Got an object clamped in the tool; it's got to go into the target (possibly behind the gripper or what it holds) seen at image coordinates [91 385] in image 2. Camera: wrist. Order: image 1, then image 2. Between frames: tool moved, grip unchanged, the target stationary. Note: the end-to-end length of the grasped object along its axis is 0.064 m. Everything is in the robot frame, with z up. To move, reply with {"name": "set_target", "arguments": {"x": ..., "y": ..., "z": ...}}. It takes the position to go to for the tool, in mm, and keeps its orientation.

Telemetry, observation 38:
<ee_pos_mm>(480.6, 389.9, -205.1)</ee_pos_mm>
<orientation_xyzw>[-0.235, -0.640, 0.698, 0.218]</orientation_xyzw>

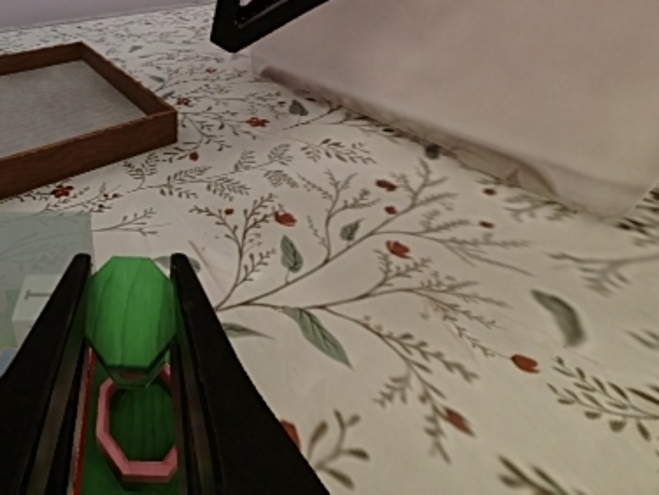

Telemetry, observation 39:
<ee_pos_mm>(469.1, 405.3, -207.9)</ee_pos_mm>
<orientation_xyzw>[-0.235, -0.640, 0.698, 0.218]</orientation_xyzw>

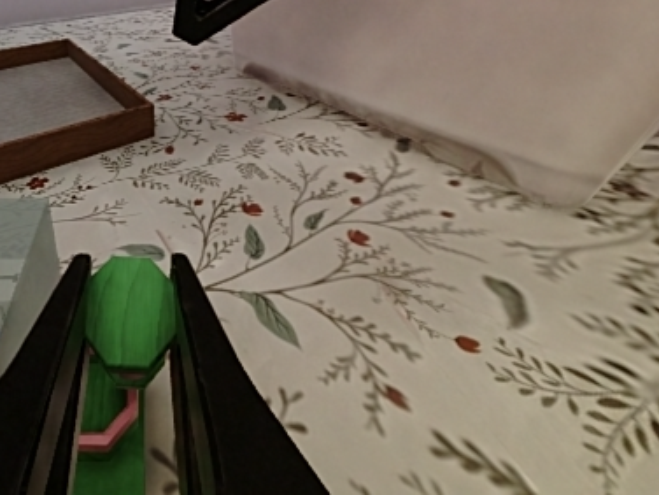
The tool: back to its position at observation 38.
{"name": "set_target", "arguments": {"x": 480.6, "y": 389.9, "z": -205.1}}
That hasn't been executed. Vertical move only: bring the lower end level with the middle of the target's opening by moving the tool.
{"name": "set_target", "arguments": {"x": 469.1, "y": 405.3, "z": -219.3}}
